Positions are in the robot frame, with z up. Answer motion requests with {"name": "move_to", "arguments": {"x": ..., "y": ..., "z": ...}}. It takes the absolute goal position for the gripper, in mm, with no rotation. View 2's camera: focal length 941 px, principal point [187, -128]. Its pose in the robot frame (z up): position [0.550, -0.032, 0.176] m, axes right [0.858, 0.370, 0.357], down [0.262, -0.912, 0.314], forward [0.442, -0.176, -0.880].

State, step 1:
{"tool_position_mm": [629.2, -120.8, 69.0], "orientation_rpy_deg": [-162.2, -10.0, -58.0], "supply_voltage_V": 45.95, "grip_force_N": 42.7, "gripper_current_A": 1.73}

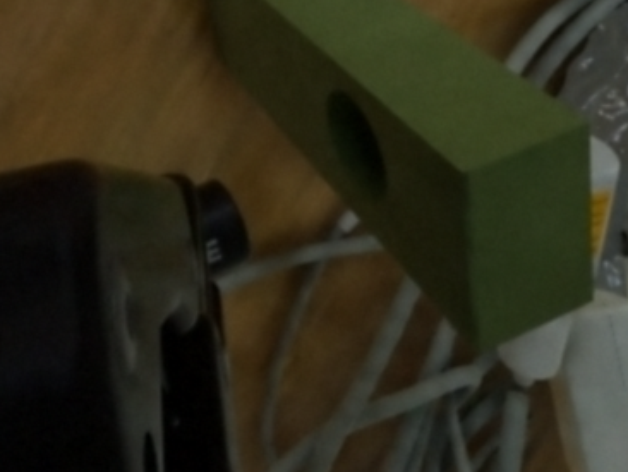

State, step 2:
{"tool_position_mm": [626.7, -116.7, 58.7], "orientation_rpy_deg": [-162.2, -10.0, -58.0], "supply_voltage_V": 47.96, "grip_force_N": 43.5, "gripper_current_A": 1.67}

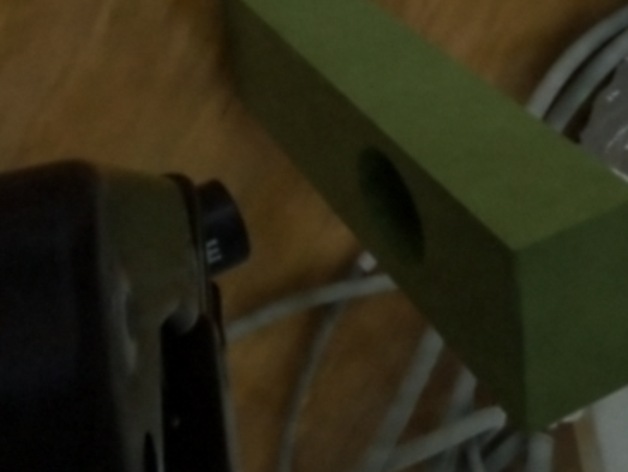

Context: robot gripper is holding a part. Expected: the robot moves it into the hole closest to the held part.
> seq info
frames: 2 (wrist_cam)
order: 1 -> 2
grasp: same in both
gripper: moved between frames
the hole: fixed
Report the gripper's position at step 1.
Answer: [629.2, -120.8, 69.0]
